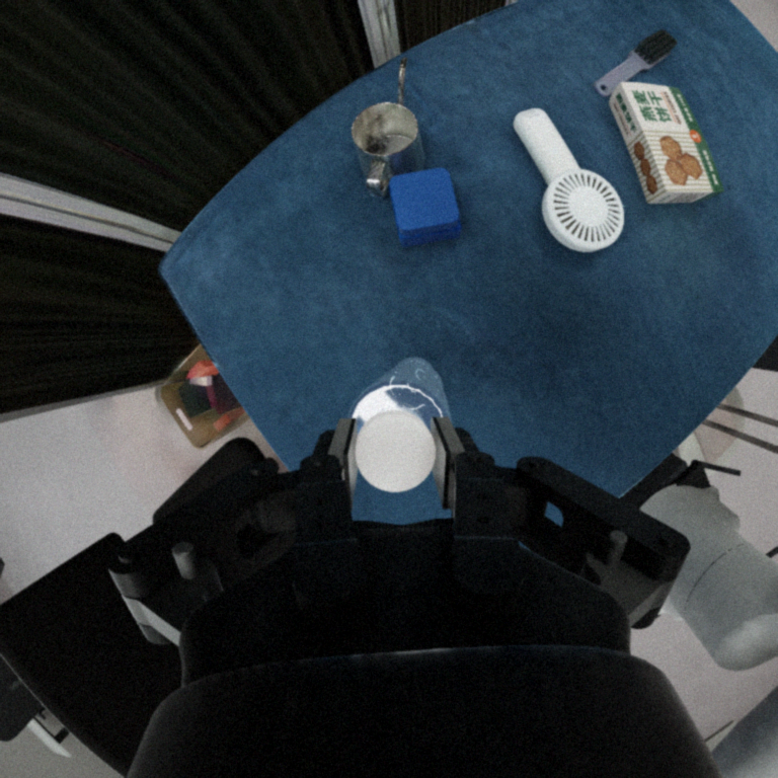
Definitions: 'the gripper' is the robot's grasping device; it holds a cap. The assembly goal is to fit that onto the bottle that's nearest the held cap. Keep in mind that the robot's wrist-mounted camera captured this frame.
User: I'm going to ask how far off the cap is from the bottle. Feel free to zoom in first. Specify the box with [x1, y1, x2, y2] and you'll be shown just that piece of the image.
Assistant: [310, 360, 490, 540]
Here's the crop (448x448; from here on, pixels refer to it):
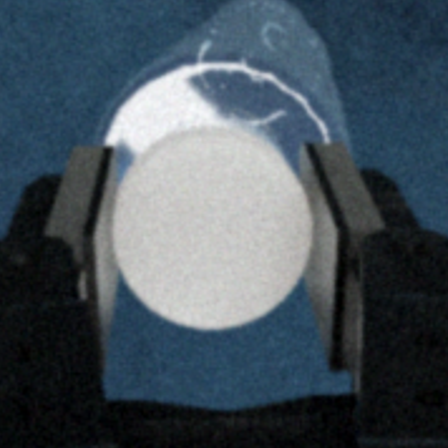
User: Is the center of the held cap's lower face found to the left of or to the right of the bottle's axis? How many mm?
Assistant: 0 mm
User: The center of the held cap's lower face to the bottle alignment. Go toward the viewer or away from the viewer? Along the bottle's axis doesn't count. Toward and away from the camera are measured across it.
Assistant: away
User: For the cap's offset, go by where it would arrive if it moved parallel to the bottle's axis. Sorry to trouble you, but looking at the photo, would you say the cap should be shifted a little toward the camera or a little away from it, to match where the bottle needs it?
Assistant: away
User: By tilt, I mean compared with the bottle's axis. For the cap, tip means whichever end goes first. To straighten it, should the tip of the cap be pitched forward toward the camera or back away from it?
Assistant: The tip should be pitched forward toward the camera.
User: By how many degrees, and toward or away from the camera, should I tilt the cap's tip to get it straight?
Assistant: 10 degrees, toward the camera.
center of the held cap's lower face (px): (209, 219)
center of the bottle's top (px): (216, 195)
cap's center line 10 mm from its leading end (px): (211, 228)
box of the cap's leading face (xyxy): [114, 124, 303, 311]
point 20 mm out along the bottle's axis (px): (206, 224)
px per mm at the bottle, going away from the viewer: 4.7
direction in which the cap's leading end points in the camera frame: [-0.02, 0.00, 1.00]
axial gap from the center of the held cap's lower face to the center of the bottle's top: 32 mm
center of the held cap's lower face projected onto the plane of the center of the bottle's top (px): (225, 173)
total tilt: 12 deg
